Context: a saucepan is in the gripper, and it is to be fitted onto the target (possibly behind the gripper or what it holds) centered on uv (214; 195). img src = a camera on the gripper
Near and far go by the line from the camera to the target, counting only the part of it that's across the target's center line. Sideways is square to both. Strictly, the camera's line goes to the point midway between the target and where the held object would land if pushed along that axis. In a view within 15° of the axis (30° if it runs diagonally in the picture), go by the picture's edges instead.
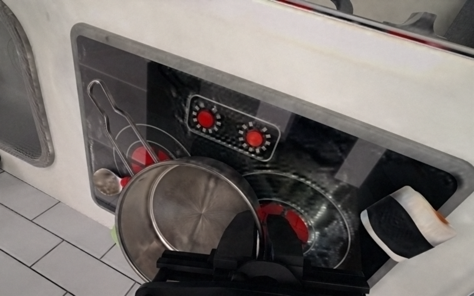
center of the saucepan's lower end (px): (202, 213)
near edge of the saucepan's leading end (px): (233, 168)
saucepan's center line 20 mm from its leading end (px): (192, 227)
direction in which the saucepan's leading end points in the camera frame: [0.19, -0.22, 0.96]
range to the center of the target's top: 20.9 cm
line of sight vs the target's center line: 46.7°
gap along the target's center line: 0.025 m
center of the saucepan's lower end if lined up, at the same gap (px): (200, 215)
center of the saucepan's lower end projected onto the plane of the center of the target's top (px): (216, 193)
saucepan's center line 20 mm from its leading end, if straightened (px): (188, 232)
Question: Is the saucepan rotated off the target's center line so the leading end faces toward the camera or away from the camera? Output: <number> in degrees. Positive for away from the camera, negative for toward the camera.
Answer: +17.8
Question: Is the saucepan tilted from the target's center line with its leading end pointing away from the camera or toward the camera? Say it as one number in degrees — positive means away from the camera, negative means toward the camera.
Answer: +17.8
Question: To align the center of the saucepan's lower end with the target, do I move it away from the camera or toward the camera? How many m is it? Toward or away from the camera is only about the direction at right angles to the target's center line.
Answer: 0.003 m away
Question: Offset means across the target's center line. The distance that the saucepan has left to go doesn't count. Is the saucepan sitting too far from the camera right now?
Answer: No
